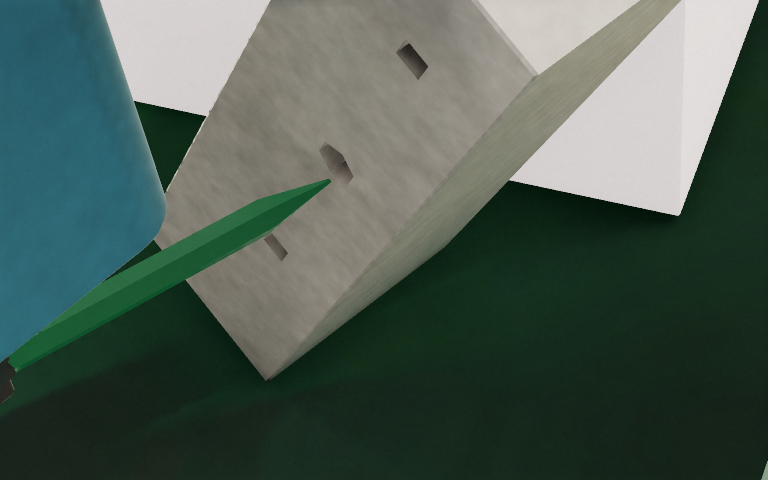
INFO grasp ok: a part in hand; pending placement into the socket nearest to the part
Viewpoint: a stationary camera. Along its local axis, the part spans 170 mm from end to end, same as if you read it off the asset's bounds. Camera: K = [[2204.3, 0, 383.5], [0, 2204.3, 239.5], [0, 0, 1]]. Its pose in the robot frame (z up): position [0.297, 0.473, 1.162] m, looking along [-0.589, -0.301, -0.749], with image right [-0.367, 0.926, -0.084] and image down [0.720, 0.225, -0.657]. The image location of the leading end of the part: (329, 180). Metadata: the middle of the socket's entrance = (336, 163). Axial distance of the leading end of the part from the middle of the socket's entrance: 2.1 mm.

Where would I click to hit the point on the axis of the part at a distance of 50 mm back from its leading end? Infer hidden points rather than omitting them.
(125, 291)
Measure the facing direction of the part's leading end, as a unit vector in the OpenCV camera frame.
[0.73, -0.42, 0.55]
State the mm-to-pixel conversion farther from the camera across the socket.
2.1
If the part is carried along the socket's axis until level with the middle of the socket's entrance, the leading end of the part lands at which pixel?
(337, 175)
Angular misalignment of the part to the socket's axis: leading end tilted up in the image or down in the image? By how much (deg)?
Down, 6°
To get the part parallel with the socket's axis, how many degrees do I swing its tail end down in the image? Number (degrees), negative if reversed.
6
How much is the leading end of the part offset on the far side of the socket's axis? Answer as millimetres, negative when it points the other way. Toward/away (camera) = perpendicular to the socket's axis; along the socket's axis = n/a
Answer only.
2.8
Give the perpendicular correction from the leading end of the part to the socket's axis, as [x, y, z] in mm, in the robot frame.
[0.1, 0.1, 3.4]
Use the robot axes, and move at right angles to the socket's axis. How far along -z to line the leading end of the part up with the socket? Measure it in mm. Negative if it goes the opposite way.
-3.4
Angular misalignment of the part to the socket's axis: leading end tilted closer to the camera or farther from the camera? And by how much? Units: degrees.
Farther, 9°
